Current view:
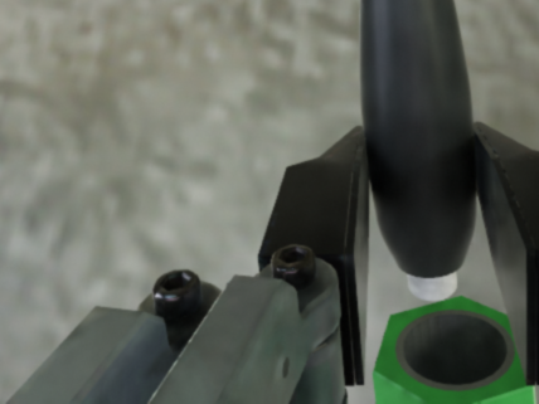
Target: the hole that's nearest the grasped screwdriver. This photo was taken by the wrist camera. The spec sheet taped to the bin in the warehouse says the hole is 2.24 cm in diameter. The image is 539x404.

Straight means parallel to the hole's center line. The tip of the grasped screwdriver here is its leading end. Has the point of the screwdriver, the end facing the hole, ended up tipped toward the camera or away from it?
Away from it

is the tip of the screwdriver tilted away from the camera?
yes

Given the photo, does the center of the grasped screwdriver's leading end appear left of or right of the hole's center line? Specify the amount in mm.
Left, 3.3 mm

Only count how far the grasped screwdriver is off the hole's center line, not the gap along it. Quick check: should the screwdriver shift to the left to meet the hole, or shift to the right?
It should shift to the right.

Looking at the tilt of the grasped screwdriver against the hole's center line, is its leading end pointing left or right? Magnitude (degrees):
0 deg

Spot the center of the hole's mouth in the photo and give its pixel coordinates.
(454, 346)

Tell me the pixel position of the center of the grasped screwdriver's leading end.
(432, 286)

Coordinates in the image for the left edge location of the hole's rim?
(402, 348)

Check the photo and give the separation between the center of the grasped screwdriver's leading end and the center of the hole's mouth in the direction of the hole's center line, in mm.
14.7 mm

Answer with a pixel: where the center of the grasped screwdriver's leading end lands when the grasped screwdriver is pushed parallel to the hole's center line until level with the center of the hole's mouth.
(438, 346)
